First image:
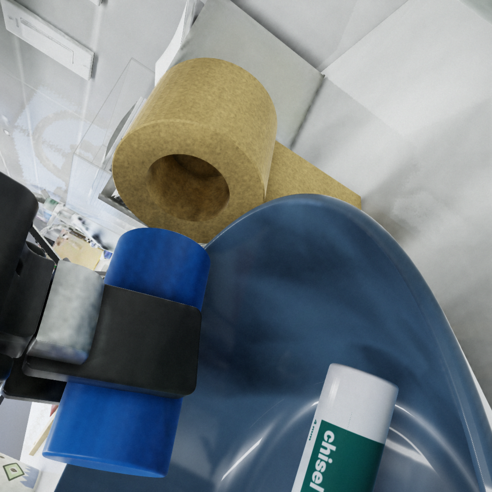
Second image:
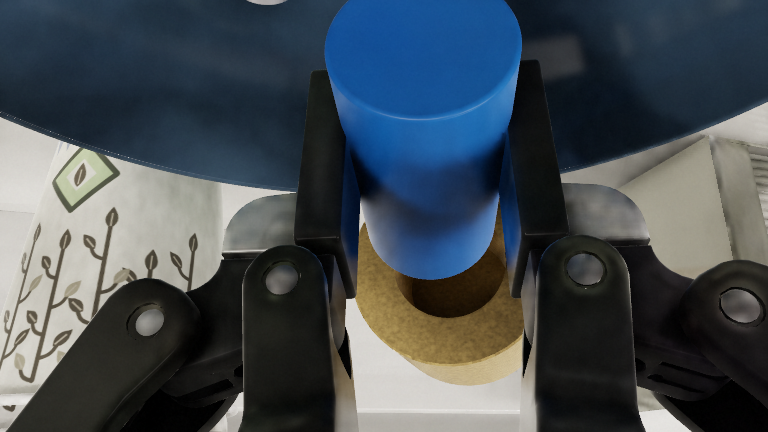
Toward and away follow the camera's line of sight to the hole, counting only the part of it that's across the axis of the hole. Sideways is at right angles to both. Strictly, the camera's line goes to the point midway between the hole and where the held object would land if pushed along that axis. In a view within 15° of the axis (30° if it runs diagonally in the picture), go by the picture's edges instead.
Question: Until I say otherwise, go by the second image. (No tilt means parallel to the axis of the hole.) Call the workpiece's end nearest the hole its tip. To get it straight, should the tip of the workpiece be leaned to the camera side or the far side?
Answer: Lean it 3° to the far side.

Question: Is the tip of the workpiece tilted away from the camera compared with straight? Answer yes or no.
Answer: no

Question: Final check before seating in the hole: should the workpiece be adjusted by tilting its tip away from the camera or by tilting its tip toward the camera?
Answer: It should be adjusted by tilting its tip 3° away from the camera.

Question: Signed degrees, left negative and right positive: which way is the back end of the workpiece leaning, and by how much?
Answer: +9°

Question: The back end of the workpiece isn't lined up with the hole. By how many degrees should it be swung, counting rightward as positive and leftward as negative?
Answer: -9°

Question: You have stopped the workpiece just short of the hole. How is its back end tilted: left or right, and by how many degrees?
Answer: Right, 9°
